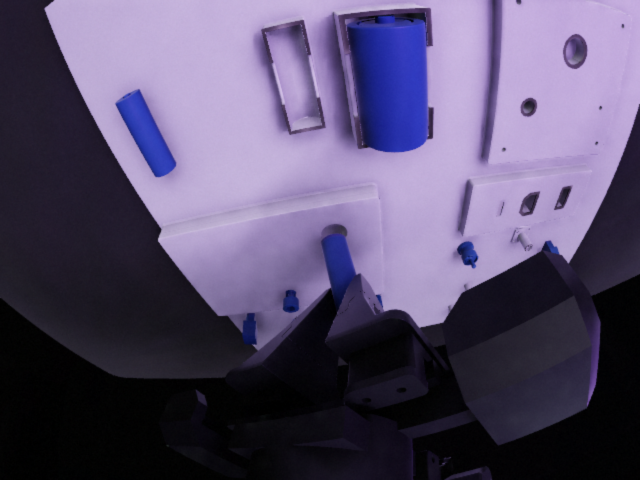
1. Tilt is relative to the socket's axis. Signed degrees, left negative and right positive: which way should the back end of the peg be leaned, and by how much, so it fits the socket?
-6.3°
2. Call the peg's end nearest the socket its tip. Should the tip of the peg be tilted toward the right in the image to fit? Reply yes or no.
yes
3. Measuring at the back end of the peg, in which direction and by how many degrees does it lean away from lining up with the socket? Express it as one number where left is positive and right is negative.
-6.3°
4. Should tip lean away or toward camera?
away
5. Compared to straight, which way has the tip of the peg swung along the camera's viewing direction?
Toward the camera
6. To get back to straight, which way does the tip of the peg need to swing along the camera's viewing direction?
Away from the camera
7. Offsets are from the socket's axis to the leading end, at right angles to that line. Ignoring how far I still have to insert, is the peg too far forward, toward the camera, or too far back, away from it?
It's too far forward.
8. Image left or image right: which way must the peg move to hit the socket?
Image right
